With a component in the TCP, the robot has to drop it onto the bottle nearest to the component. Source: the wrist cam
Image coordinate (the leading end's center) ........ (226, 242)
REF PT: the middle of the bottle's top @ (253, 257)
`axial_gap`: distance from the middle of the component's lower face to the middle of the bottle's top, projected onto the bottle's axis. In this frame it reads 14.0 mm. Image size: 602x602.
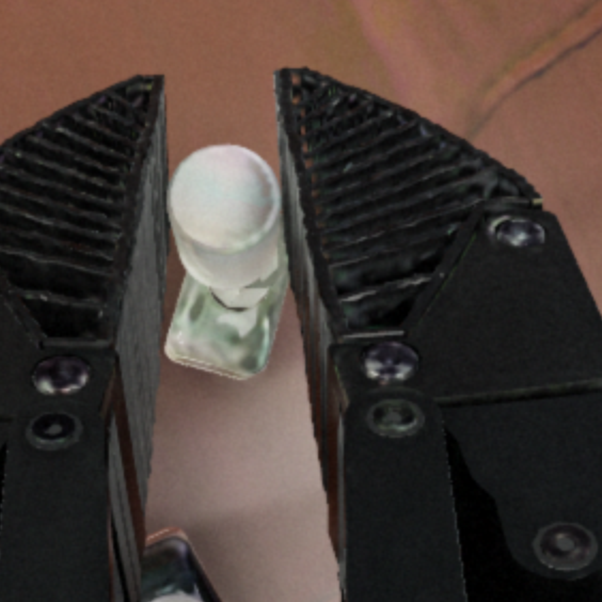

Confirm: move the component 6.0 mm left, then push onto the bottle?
Not yet. That move goes the wrong way. Tilt the component's top 5.7° right, pivoting on its leading end. Move the component 6.0 mm right. Then push it straight on.
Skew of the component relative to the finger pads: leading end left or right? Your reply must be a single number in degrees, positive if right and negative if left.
-0.7
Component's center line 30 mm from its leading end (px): (223, 196)
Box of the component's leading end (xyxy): [177, 195, 276, 289]
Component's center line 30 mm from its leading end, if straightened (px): (245, 200)
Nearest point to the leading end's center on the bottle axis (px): (263, 242)
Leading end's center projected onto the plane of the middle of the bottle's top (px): (220, 256)
